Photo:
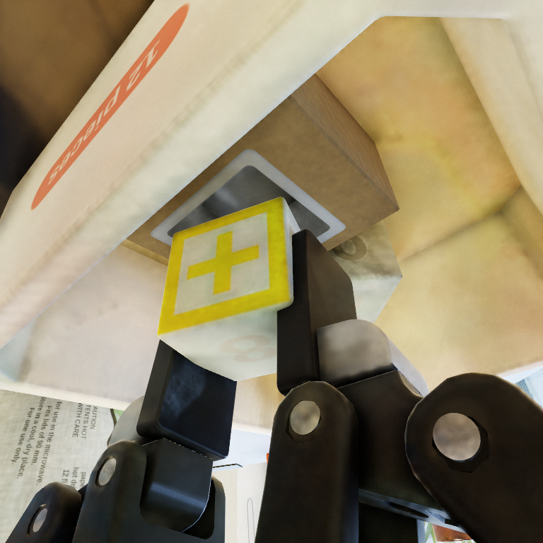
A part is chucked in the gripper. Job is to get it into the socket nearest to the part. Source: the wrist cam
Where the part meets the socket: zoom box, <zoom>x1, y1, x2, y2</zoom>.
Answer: <zoom>60, 70, 390, 400</zoom>
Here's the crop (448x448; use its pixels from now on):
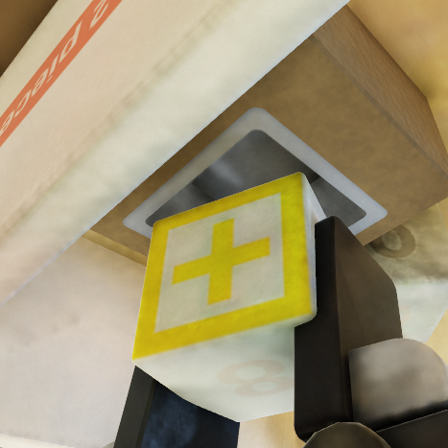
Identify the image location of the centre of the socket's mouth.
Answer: [257, 218]
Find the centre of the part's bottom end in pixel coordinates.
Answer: [258, 244]
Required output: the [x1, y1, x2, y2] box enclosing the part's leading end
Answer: [150, 167, 352, 301]
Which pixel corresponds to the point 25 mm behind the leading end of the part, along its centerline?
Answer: [261, 359]
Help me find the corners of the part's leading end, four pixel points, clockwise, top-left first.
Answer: [150, 218], [302, 167], [352, 266], [225, 301]
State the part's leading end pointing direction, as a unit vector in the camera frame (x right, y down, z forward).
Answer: [-0.05, -0.80, 0.60]
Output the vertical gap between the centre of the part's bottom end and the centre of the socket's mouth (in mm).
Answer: 2 mm
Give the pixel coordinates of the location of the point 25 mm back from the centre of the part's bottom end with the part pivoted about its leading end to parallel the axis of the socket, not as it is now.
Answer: [266, 361]
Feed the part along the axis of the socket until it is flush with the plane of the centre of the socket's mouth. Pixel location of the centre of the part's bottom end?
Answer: [258, 235]
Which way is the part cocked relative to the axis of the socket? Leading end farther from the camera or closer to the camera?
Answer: Farther
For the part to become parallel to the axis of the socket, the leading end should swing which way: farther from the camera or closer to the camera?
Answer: Closer
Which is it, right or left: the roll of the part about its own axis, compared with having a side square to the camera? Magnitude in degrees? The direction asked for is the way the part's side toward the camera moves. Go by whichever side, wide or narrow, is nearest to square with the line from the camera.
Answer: Left, 23°
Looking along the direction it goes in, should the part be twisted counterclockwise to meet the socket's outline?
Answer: Yes.
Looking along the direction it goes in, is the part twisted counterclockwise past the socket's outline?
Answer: No.
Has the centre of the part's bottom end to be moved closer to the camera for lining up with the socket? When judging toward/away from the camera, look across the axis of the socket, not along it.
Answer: Yes
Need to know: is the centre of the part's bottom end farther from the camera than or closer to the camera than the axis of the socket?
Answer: Farther
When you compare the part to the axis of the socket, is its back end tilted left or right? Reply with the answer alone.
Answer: Left
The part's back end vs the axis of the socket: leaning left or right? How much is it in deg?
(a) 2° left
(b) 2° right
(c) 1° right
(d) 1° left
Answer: a
